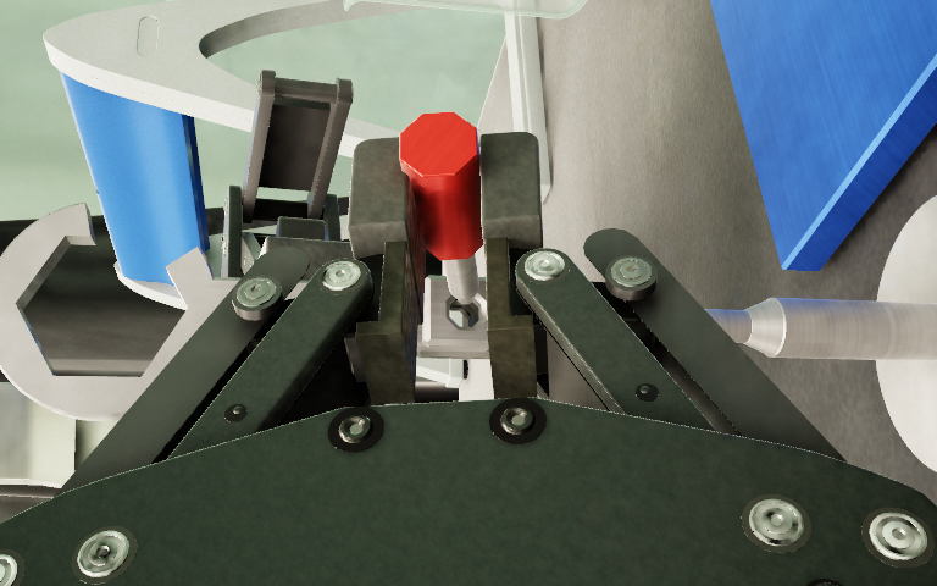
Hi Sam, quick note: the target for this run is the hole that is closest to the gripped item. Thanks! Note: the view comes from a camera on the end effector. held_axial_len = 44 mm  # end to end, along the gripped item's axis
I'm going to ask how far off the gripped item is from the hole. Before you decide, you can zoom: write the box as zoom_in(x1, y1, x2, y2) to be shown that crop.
zoom_in(430, 190, 580, 340)
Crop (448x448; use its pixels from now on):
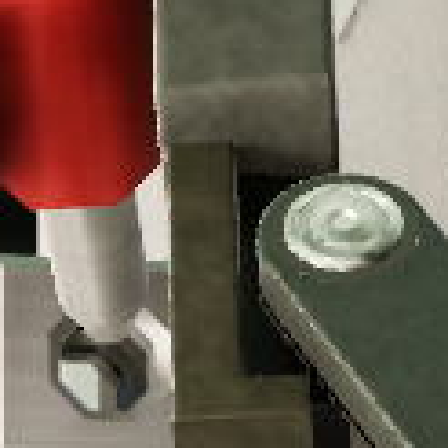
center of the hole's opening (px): (110, 359)
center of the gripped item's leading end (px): (109, 323)
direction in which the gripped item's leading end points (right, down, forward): [0.08, 0.46, 0.89]
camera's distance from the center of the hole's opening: 17.2 cm
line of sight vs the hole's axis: 17°
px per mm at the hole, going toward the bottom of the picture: 17.6
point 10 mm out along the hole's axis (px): (147, 316)
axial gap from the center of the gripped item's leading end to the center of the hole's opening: 2 mm
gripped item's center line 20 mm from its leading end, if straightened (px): (189, 227)
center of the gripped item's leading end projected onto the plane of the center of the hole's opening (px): (101, 333)
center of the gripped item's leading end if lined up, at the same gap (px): (118, 349)
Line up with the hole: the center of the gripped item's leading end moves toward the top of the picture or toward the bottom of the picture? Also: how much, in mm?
down, 1 mm
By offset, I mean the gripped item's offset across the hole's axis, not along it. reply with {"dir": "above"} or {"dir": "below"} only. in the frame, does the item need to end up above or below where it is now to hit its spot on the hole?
{"dir": "below"}
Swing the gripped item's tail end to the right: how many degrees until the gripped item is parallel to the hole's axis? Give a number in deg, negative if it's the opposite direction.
+16
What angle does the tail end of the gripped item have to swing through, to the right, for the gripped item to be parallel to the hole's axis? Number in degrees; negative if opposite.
+16
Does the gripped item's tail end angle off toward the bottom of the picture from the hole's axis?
no
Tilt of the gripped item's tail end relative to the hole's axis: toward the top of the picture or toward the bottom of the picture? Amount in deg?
up, 13°
